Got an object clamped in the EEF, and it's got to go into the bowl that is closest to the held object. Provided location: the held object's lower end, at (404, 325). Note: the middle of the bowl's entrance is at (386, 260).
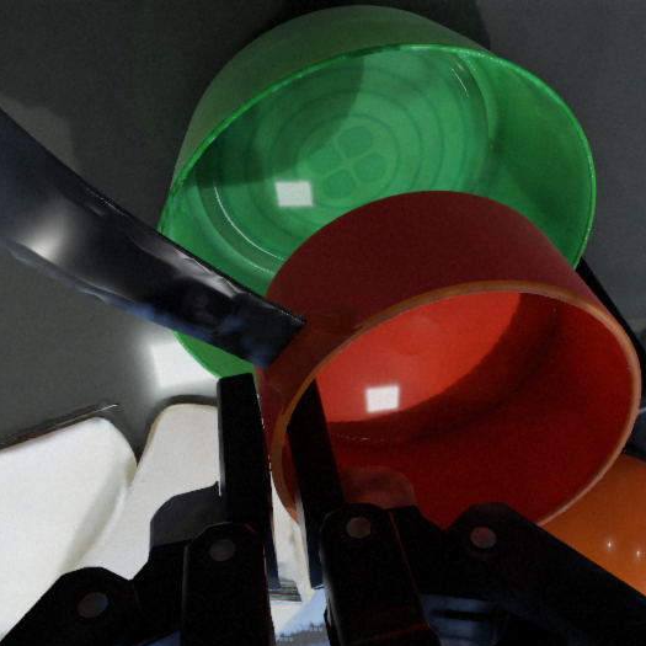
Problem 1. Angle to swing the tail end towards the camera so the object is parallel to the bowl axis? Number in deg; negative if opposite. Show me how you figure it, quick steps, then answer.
Leading end at (404, 325)
30 mm back along its center line: (444, 418)
If it were straight, that would be at (446, 429)
The difference has a component of 10.0 px nearer to the camera
At about 2.91 px/mm, that's 10.0 / 2.91 = 3.4 mm
Its tail end leans asin(3.4 / 30) = 7° that way, so its leading end points further from the camera
So: -7
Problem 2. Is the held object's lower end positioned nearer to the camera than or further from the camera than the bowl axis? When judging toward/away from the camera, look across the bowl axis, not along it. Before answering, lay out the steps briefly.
Leading end at (404, 325), bowl at (386, 260)
Gap along the axis ≈ 37.0 mm
Pushed straight in, it lands at (363, 223)
Its miss has a component of 42.1 px nearer to the camera
Scale that way ≈ 2.93 px/mm
Offset = 42.1 / 2.93 = 14.4 mm
So: Nearer
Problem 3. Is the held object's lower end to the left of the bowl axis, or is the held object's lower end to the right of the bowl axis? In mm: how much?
Left, 1.8 mm
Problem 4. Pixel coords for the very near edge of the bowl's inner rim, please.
(310, 70)
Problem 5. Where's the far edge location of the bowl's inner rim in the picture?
(436, 384)
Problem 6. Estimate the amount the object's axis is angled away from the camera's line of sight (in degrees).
41°
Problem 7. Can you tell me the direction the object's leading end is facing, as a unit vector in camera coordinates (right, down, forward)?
[-0.26, -0.63, 0.73]
